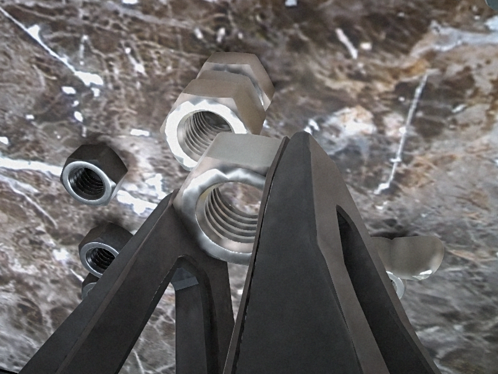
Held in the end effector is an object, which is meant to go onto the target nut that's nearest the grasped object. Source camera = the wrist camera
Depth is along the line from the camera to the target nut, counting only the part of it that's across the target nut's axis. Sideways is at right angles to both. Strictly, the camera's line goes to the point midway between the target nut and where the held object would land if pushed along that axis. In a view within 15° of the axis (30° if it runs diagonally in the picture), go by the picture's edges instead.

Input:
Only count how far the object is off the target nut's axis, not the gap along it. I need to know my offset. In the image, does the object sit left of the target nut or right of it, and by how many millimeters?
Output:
Right of it, 14 mm
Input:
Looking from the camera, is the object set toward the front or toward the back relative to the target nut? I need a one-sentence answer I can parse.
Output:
It is set toward the front.
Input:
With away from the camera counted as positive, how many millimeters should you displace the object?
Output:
10 mm
